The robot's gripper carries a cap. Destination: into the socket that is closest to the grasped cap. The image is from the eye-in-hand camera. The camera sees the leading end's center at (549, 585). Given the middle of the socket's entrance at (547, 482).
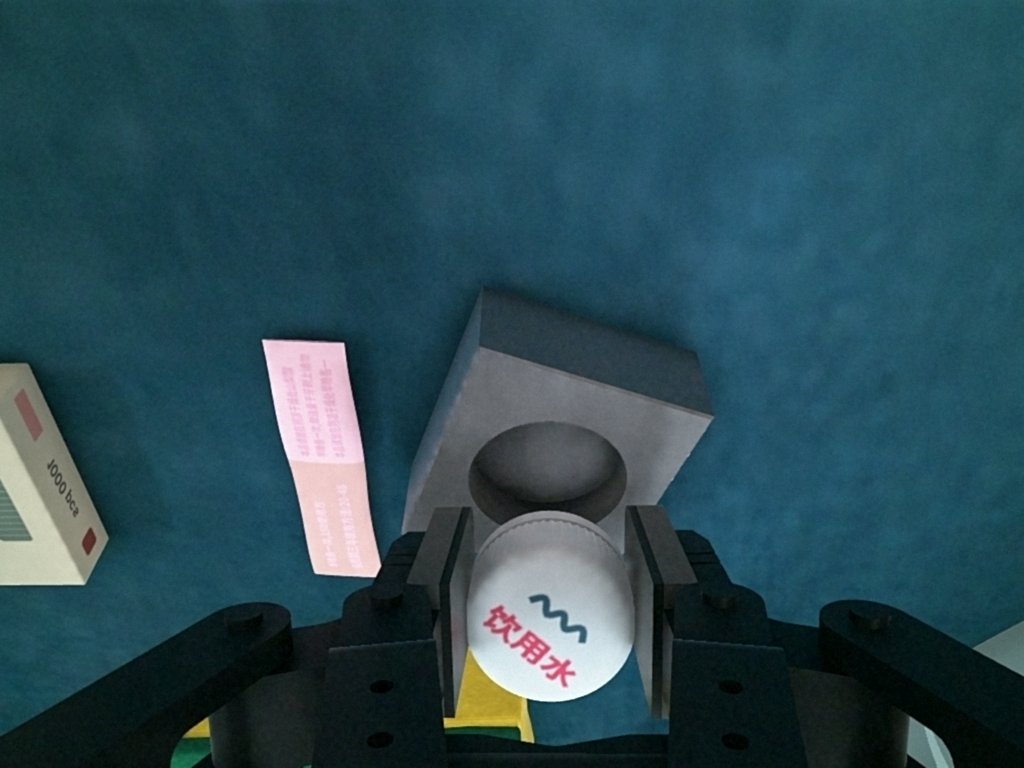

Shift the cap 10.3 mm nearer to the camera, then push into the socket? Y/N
No. Tilt the cap's rear end 26° further from the camera, pivoting on its leading end. Then make that move, and push it straight in.
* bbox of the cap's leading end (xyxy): [471, 511, 628, 656]
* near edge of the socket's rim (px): (545, 421)
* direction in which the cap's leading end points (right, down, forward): [0.04, -0.21, 0.98]
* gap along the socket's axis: 18.0 mm
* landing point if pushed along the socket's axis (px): (547, 517)
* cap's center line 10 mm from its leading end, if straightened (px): (550, 628)
